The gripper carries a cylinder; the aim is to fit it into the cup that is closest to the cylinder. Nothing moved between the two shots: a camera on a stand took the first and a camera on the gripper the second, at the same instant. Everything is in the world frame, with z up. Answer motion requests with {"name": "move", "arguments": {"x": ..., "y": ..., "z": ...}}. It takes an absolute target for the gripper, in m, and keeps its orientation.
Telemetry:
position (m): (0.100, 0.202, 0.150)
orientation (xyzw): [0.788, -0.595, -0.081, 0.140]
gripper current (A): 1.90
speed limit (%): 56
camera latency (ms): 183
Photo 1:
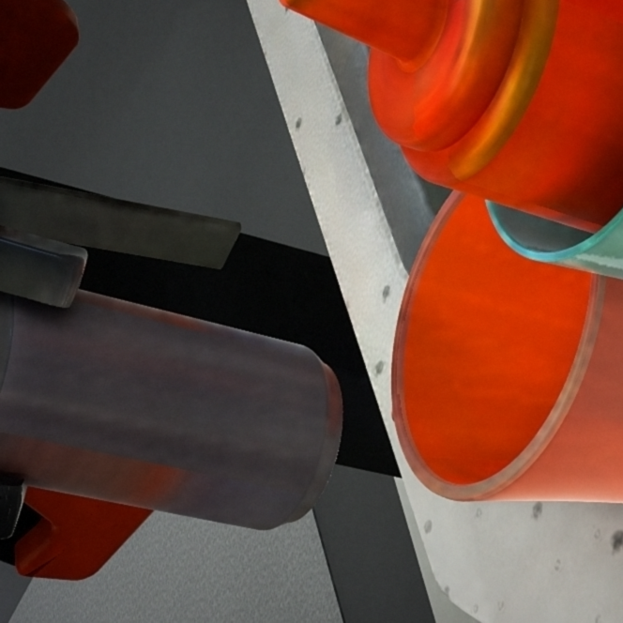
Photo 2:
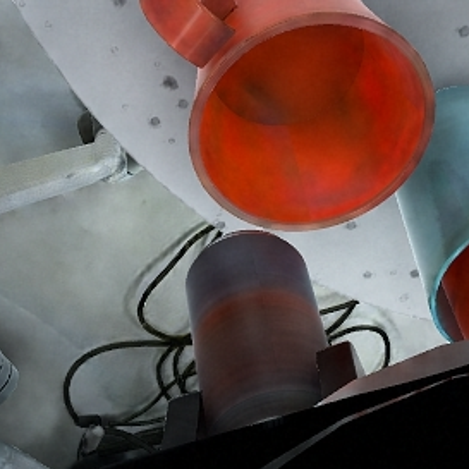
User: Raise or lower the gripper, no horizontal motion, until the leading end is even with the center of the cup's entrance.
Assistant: {"name": "move", "arguments": {"x": 0.100, "y": 0.202, "z": 0.121}}
